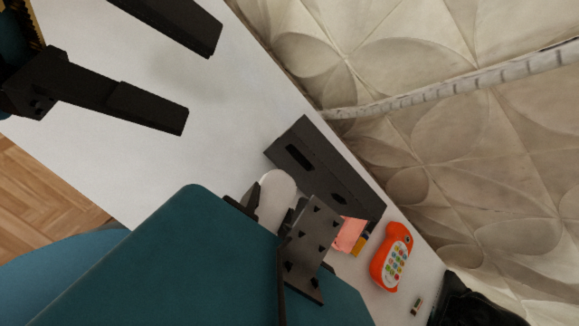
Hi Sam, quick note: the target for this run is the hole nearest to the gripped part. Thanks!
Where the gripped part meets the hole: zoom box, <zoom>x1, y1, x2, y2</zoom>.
<zoom>220, 100, 350, 230</zoom>
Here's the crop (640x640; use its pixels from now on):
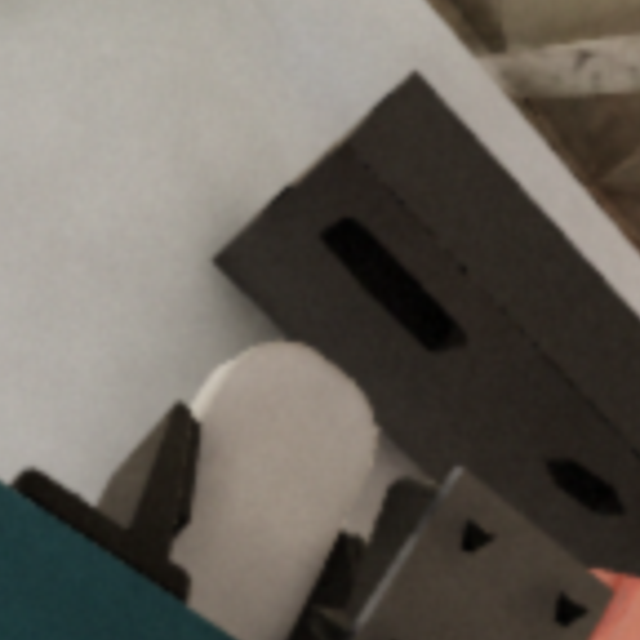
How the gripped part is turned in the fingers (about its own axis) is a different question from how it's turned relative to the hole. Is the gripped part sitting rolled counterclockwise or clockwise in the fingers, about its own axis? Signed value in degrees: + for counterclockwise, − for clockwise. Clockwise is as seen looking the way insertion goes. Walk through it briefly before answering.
Across its leading end, its midline runs from [284, 345] to [351, 397]
Square in the fingers, that would run from [284, 345] to [350, 397]
So it's rolled about 1° counterclockwise
So: +1
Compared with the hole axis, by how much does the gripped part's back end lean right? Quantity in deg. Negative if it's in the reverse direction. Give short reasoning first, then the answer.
Leading end at [318, 372]
50 mm back along its center line: [218, 551]
If it were straight, that would be at [178, 531]
The difference has a component of 42.2 px right
At about 4.53 px/mm, that's 42.2 / 4.53 = 9.3 mm
Its back end leans asin(9.3 / 50) = 11° that way, so its leading end points left
So: +11
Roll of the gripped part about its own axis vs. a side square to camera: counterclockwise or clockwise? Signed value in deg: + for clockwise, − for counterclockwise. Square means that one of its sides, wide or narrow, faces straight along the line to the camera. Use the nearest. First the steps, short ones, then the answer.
Across its leading end, its midline runs from [284, 345] to [351, 397]
Square to the camera, that would run from [279, 350] to [356, 393]
So it's rolled about 18° clockwise
So: +18
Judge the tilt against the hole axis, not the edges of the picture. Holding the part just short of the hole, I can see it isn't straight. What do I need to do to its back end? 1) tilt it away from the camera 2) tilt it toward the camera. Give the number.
1
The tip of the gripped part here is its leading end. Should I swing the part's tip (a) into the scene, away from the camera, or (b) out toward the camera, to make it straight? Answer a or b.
b
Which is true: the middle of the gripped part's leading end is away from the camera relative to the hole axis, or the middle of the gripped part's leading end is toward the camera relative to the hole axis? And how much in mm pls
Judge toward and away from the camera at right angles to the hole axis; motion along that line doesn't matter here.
Can't tell exactly from this view: somewhere between 3.0 mm toward and 9.0 mm away. A closer look or another angle would help.
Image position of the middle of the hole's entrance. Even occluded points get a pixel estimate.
[392, 288]
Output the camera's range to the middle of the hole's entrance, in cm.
22.7 cm
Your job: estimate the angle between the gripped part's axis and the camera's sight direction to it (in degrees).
62°
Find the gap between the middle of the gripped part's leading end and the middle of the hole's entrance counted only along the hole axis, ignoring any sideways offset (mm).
30.5 mm
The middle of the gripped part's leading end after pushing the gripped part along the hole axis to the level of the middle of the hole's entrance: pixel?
[392, 287]
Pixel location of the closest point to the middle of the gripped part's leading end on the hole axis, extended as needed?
[318, 373]
